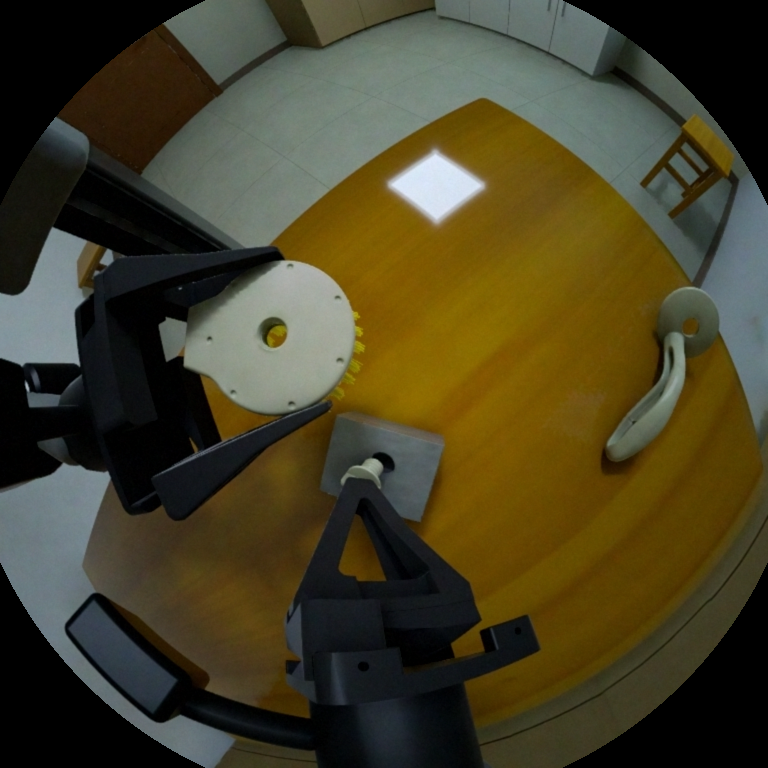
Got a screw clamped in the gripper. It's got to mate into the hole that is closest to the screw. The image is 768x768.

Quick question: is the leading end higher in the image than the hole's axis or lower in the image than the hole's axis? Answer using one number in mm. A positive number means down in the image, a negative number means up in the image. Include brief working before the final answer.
Leading end at x=374, y=465, hole at x=380, y=465
Gap along the axis ≈ 6.5 mm
Pushed straight in, it lands at x=376, y=462
Its miss has a component of 2.9 px up in the image
Scale that way ≈ 1.6 px/mm
Offset = 2.9 / 1.6 = 1.8 mm
Answer: -1.8
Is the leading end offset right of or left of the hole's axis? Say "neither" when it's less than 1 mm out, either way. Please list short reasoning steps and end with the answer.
Leading end at x=374, y=465, hole at x=380, y=465
Gap along the axis ≈ 6.5 mm
Pushed straight in, it lands at x=376, y=462
Its miss has a component of 4.0 px left
Scale that way ≈ 1.64 px/mm
Offset = 4.0 / 1.64 = 2.4 mm
Answer: Left
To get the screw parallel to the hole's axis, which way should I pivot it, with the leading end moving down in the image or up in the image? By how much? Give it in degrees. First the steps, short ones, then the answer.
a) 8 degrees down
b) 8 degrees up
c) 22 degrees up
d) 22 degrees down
Leading end at x=374, y=465
10 mm back along its center line: x=367, y=475
If it were straight, that would be at x=370, y=469
The difference has a component of 6.5 px down in the image
At about 1.73 px/mm, that's 6.5 / 1.73 = 3.8 mm
Its rear end leans asin(3.8 / 10) = 22° that way, so its leading end points up in the image
Answer: d
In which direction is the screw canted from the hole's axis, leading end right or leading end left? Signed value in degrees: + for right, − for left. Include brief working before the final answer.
Leading end at x=374, y=465
10 mm back along its center line: x=367, y=475
If it were straight, that would be at x=370, y=469
The difference has a component of 3.8 px left
At about 1.78 px/mm, that's 3.8 / 1.78 = 2.1 mm
Its rear end leans asin(2.1 / 10) = 12° that way, so its leading end points right
Answer: 12
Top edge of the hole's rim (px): x=380, y=452
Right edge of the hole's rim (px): x=394, y=466
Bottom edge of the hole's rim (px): x=380, y=479
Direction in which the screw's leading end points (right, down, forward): [0.38, -0.35, 0.86]
